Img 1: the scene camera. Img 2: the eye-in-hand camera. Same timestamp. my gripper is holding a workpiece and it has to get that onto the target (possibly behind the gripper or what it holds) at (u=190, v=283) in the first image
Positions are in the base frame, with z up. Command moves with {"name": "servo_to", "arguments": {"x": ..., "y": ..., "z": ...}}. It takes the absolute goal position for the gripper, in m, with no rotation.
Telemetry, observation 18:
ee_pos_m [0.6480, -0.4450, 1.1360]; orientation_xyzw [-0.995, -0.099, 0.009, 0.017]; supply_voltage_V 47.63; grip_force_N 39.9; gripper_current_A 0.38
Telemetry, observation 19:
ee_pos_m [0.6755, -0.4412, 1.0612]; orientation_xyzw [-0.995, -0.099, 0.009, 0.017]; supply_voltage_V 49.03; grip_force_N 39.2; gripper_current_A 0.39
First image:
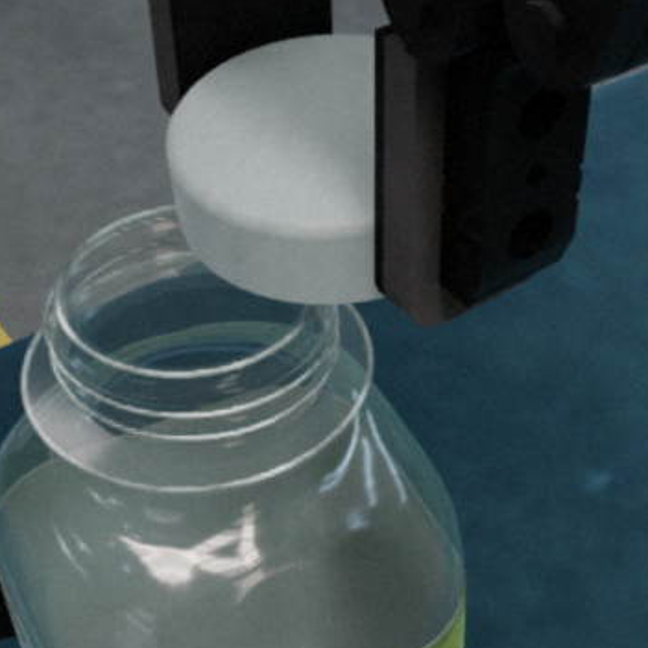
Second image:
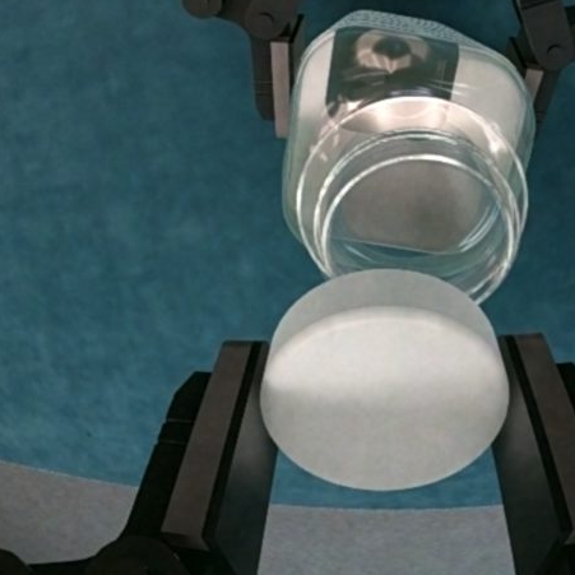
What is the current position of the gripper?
[0.6755, -0.4412, 1.0612]

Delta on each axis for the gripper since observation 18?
[0.0275, 0.0038, -0.0748]

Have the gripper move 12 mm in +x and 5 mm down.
{"name": "servo_to", "arguments": {"x": 0.6875, "y": -0.4412, "z": 1.0562}}
